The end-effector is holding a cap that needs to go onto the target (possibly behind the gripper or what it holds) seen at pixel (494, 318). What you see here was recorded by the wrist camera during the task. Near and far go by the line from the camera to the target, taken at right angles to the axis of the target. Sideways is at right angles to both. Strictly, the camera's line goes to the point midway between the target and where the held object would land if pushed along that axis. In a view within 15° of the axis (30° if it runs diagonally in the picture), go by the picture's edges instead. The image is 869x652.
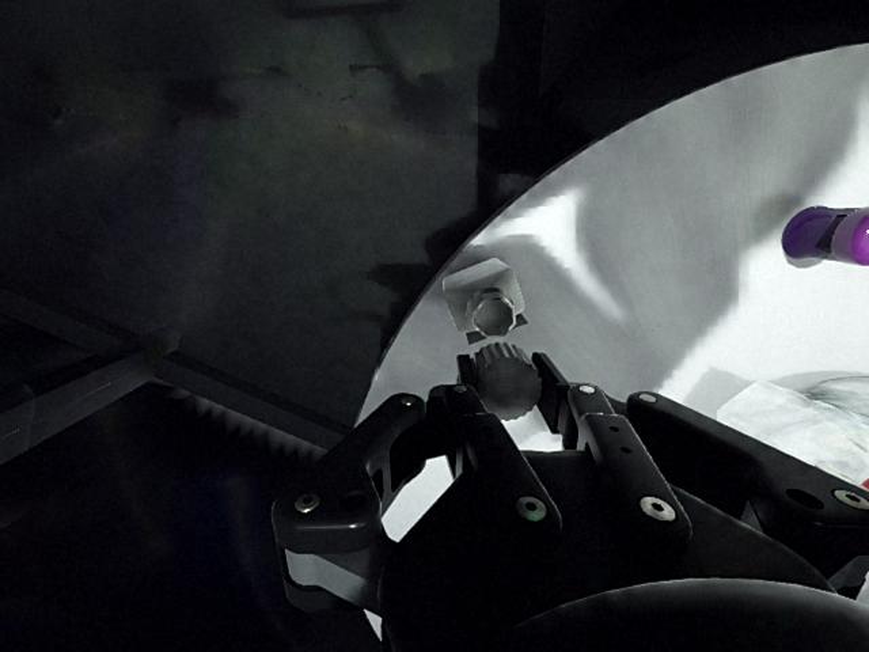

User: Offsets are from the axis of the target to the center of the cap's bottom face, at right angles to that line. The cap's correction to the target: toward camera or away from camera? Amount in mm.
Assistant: Toward camera, 9.9 mm.
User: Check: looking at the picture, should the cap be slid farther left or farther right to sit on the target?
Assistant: Farther right
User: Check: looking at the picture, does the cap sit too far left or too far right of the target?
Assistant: Too far left
